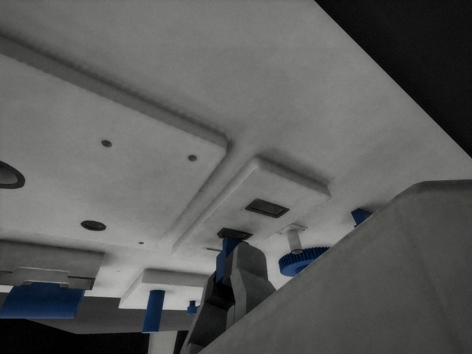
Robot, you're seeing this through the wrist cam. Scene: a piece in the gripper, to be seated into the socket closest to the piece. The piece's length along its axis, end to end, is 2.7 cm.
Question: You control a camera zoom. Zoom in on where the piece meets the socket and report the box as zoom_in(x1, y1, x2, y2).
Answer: zoom_in(190, 200, 290, 300)
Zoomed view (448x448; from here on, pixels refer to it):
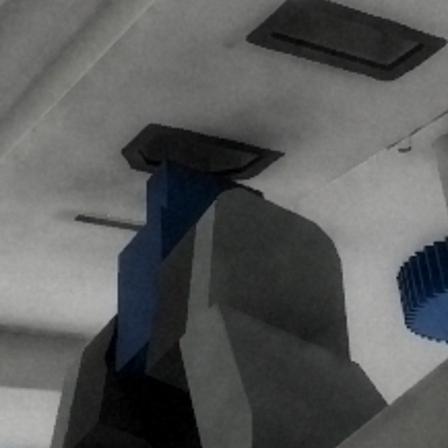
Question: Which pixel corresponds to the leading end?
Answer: [201, 190]
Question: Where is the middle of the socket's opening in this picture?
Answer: [196, 158]
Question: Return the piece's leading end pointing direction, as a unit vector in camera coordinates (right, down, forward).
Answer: [-0.06, -0.55, 0.83]
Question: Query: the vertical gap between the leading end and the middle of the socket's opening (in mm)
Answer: 4 mm
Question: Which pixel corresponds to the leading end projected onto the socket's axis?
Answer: [197, 183]
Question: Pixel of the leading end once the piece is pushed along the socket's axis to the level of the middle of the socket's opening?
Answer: [200, 165]
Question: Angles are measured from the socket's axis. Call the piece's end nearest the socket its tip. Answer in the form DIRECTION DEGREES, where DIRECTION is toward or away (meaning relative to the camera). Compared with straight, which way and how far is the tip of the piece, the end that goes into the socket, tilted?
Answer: away 15
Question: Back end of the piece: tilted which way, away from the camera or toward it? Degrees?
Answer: Toward the camera, 15°
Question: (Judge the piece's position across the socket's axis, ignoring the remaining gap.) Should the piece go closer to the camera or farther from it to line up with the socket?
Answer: Closer
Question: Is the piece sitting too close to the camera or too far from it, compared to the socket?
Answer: Too far
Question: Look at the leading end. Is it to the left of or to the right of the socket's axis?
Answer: Right
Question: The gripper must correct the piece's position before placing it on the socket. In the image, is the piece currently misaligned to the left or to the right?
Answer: To the right
